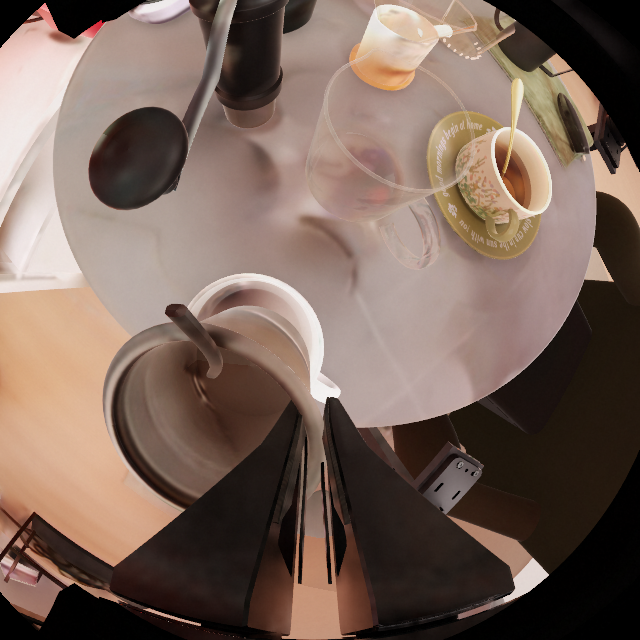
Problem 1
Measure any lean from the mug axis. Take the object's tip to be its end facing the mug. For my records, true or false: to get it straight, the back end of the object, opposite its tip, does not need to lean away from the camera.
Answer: True

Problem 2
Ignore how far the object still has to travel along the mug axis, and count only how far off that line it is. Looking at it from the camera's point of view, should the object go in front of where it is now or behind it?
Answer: front

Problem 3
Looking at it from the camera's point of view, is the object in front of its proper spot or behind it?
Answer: behind

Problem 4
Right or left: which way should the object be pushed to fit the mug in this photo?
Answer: It should be pushed to the left.

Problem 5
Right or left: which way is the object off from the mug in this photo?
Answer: It's off to the right.

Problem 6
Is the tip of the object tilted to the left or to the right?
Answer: The tip is tilted to the right.

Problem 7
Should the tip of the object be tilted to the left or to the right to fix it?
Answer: The tip should be tilted to the left.

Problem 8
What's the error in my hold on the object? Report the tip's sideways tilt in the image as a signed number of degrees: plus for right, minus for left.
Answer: 6.6°
